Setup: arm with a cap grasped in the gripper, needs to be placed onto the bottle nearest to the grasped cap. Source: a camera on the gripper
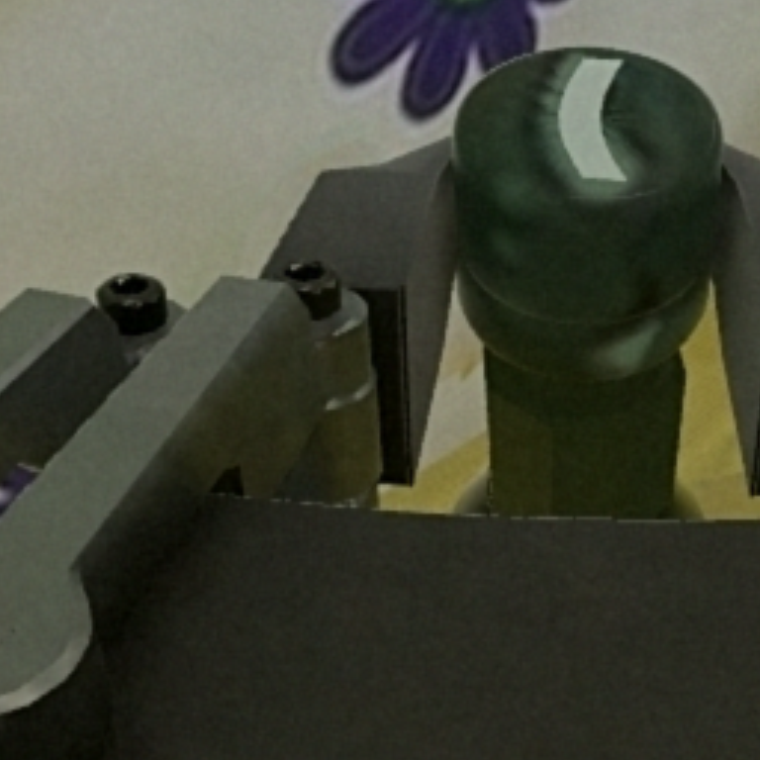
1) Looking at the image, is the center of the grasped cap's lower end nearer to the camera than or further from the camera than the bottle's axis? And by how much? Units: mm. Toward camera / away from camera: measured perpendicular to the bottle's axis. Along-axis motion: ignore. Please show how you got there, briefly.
Bottom at (582, 294), bottle at (582, 353)
Gap along the axis ≈ 4.4 mm
Pushed straight on, it lands at (581, 319)
Its miss has a component of 33.3 px further from the camera
Scale that way ≈ 5.29 px/mm
Offset = 33.3 / 5.29 = 6.3 mm
So: further, 6.3 mm
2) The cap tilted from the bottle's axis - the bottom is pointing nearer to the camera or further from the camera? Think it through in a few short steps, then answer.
Bottom at (582, 294)
20 mm back along its center line: (586, 174)
If it were straight, that would be at (584, 165)
The difference has a component of 8.6 px nearer to the camera
At about 4.86 px/mm, that's 8.6 / 4.86 = 1.8 mm
Its top leans asin(1.8 / 20) = 5° that way, so its bottom points further from the camera
So: further
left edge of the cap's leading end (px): (460, 289)
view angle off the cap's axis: 44°
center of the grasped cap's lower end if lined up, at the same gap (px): (582, 327)
